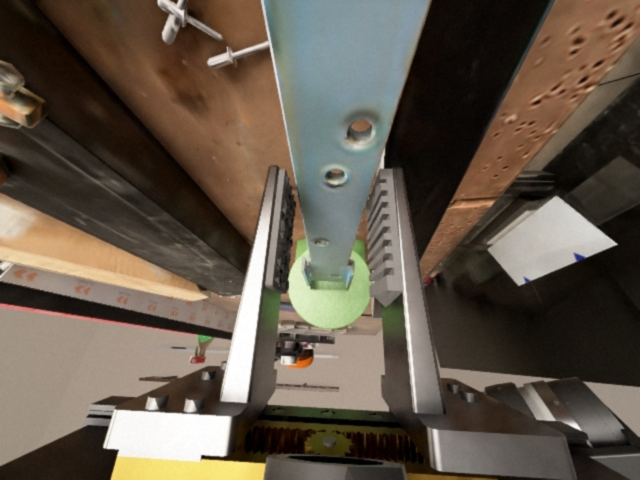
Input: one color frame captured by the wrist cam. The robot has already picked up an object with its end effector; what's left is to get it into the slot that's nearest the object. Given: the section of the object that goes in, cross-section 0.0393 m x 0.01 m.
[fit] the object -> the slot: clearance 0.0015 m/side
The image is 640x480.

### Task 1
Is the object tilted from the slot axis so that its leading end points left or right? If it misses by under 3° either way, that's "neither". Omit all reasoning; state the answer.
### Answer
neither
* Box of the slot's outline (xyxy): [310, 277, 349, 290]
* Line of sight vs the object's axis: 13°

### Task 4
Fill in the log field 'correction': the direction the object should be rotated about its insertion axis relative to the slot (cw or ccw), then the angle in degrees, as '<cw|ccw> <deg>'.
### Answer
ccw 3

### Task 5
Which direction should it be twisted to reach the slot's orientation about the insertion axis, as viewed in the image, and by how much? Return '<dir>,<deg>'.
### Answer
counterclockwise,3
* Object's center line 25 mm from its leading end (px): (328, 276)

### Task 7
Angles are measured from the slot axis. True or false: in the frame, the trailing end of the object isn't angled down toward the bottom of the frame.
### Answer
True

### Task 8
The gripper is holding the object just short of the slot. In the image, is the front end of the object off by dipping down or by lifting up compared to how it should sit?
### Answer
down
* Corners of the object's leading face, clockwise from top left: (308, 276), (349, 278), (349, 289), (307, 286)
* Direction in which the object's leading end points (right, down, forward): [0.03, 0.41, 0.91]
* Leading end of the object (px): (328, 282)
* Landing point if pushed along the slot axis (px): (329, 283)

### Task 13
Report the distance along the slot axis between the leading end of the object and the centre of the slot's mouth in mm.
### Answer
Can't tell exactly when looking along the axis: roughly 18 to 43 mm. A look from the side would help.
